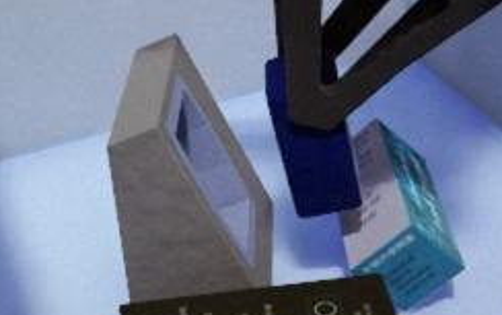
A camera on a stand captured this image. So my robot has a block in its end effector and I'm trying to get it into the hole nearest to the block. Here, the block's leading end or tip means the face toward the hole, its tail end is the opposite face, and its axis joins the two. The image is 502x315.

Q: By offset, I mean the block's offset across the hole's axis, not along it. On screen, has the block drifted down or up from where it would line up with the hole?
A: Up

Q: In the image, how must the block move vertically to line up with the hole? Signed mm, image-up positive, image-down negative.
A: -1.8 mm

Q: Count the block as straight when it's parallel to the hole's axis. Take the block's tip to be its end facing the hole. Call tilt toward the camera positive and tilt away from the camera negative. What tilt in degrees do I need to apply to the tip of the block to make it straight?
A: -7°

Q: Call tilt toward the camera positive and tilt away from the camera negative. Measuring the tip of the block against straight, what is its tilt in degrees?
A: +7°

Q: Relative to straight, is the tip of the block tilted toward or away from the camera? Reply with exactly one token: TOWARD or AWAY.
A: TOWARD

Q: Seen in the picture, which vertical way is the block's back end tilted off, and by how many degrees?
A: Down, 10°

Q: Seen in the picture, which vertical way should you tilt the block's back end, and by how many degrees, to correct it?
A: Up, 10°
